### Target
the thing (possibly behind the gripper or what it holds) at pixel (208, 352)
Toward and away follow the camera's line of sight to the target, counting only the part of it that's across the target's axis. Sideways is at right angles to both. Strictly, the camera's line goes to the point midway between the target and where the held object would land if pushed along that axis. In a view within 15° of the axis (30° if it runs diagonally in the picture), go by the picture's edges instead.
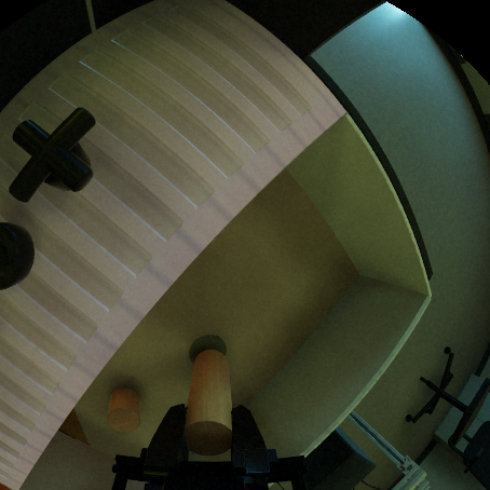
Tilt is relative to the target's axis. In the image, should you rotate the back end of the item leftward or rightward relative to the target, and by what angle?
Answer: Rightward, 13°
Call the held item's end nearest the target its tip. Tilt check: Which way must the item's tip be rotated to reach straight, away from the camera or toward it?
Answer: The tip must be rotated 7° toward the camera.
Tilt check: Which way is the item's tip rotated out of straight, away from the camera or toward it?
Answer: The tip is rotated 7° away from the camera.
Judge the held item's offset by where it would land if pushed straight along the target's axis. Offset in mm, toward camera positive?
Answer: -6.0 mm
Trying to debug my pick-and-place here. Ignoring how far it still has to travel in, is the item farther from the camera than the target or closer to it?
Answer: Farther
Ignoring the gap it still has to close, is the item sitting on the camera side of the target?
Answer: No
